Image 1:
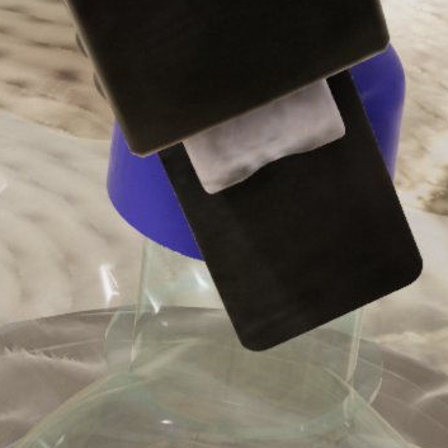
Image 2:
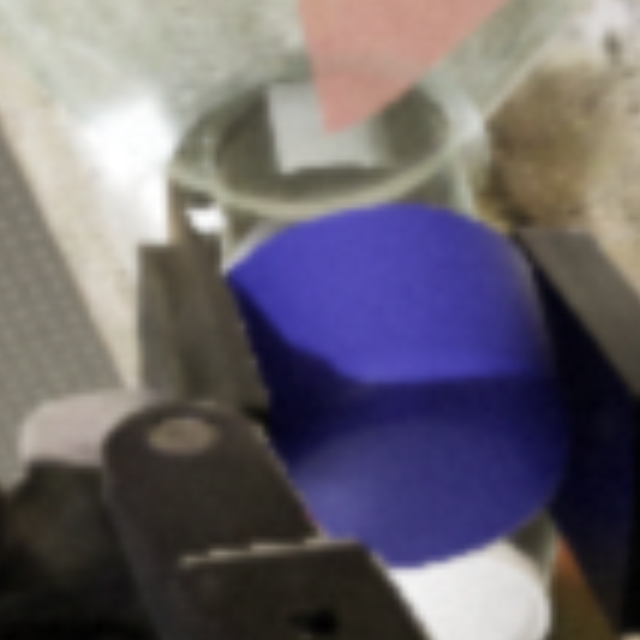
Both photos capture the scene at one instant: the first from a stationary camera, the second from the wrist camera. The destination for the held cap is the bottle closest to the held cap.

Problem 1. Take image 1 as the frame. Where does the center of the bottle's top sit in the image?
(257, 248)
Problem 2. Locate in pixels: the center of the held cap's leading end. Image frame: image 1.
(247, 198)
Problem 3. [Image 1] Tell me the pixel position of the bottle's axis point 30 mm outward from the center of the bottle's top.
(288, 11)
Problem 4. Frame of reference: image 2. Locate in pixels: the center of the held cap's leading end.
(367, 314)
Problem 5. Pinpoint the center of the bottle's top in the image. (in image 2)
(356, 275)
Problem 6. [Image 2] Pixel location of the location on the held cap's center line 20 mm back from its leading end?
(406, 495)
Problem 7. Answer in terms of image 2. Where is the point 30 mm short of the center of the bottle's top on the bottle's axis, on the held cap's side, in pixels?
(411, 539)
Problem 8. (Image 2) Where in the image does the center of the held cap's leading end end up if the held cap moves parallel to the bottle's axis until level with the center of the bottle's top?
(356, 261)
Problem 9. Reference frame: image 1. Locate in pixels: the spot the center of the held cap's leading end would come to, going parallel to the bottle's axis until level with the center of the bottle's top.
(240, 250)
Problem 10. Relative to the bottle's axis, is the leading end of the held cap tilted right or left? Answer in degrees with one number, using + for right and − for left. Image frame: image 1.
-0.7
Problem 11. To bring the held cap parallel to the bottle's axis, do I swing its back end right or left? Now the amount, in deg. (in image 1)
left, 0.7 degrees
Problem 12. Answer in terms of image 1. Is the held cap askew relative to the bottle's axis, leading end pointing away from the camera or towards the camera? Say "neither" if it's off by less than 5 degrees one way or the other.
neither
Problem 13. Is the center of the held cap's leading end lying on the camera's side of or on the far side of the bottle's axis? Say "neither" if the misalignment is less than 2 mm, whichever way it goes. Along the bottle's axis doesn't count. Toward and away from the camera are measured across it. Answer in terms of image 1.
neither
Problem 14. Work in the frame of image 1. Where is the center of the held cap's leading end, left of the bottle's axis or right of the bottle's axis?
left
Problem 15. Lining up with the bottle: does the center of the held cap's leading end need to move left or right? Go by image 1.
right
